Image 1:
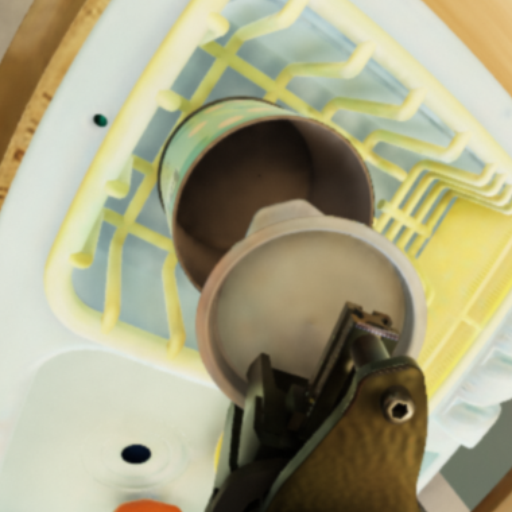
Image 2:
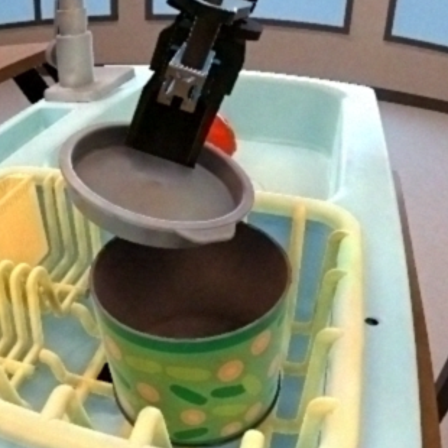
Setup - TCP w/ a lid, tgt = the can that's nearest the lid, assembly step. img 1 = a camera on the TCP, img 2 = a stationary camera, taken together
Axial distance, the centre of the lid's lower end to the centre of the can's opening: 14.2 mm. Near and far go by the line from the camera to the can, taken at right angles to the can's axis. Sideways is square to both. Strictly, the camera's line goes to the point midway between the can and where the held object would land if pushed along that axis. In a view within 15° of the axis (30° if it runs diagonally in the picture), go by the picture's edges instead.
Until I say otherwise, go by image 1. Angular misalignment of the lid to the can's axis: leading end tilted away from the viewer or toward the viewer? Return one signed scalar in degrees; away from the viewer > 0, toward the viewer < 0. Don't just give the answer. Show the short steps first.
Leading end at [310, 318]
10 mm back along its center line: [314, 333]
If it were straight, that would be at [323, 336]
The difference has a component of 7.1 px toward the viewer
At about 2.72 px/mm, that's 7.1 / 2.72 = 2.6 mm
Its tail end leans asin(2.6 / 10) = 15° that way, so its leading end points away from the viewer
Answer: +15
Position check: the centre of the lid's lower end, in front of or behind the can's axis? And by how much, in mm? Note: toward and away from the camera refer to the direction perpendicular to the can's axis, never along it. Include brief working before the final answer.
Image 1: leading end at [310, 318], can at [279, 222]
Image 2: leading end at [152, 191], can at [189, 266]
Let g be the gap along the axis, d the offset away from image 1's camera, and s the offset to the right in image 1
s ≈ -10.4 mm
In image 1 it looks 27.1 mm out along the axis: 0.45 g + 0.89 d + 0.08 s = 27.1
In image 2 it looks 25.8 mm out along the axis: 0.79 g + 0.4 d - 0.47 s = 25.8
Solving: g = 14.2 mm, d = 24.2 mm
Answer: 24.2 mm behind
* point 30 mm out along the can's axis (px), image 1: [317, 263]
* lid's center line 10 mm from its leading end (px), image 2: [159, 166]
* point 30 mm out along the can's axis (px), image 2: [186, 180]
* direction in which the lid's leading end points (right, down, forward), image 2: [-0.37, 0.72, 0.58]
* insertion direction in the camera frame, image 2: [-0.08, 0.78, 0.63]
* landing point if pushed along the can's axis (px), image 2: [155, 227]
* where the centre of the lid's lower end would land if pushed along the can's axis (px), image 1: [294, 295]
